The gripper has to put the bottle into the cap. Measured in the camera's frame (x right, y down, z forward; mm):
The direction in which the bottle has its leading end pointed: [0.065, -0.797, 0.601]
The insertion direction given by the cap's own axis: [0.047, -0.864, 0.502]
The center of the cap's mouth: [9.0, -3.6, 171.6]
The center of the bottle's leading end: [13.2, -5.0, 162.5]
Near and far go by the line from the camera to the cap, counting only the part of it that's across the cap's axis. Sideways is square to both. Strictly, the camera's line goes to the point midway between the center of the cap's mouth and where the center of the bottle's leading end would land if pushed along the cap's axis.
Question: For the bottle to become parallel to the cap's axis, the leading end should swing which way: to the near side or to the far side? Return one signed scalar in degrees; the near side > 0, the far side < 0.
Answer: 7
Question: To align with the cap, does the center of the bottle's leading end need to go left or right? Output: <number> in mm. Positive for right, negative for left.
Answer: -4.8
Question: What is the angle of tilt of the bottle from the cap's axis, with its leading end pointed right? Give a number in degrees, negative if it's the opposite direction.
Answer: 1
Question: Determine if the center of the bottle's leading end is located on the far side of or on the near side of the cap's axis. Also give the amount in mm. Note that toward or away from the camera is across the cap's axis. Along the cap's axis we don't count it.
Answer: 8.3 mm to the near side
